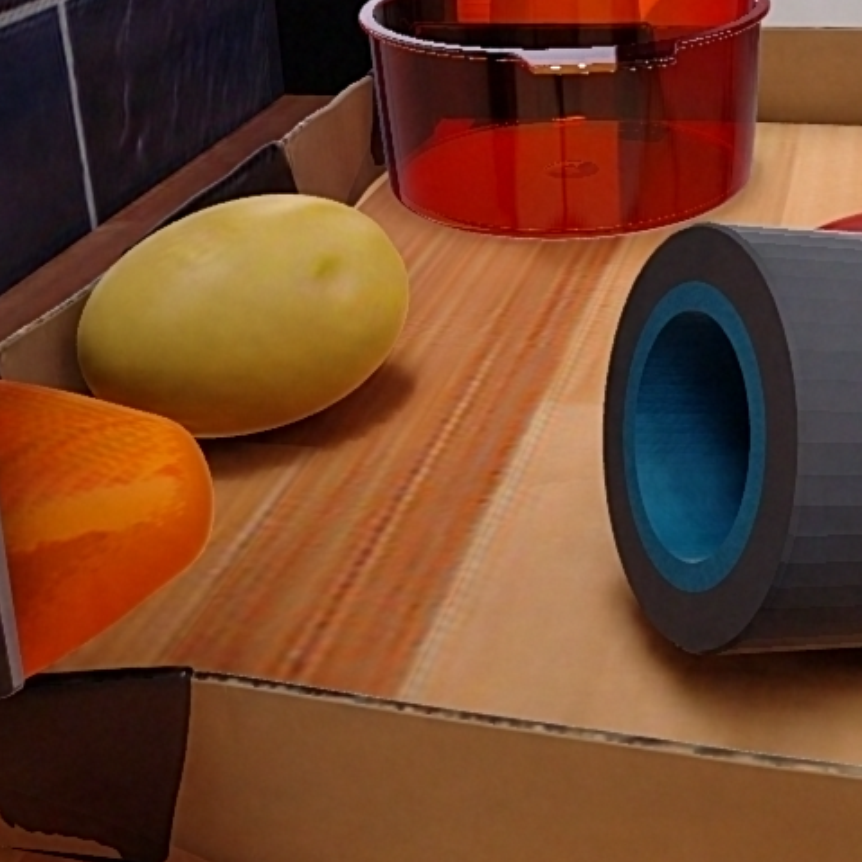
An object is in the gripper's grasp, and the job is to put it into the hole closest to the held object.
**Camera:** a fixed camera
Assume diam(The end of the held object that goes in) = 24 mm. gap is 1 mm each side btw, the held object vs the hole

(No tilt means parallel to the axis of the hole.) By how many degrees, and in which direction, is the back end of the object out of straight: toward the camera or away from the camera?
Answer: 6°, away from the camera
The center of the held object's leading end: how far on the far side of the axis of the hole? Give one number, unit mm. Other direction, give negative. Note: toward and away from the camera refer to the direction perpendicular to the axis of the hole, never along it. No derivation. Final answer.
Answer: -6
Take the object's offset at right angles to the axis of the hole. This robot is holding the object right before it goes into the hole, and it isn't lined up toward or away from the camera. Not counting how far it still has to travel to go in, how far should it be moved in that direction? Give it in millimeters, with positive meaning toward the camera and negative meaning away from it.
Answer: -6 mm
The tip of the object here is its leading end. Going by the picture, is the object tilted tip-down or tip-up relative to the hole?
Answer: tip-up
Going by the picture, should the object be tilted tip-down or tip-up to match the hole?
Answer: tip-down
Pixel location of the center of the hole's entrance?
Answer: [687, 434]
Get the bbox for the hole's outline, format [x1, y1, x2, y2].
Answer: [634, 310, 749, 562]
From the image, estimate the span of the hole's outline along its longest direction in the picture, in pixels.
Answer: 252
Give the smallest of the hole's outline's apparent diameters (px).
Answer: 115
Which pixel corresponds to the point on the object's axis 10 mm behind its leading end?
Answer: [93, 508]
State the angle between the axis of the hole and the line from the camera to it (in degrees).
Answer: 63
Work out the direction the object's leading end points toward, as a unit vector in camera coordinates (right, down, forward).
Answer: [0.94, -0.15, 0.32]
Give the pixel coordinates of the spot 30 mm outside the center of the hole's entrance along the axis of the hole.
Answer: [411, 432]
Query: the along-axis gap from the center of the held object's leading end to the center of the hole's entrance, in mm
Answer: 50
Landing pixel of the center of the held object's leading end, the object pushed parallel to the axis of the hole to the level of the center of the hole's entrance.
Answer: [717, 482]
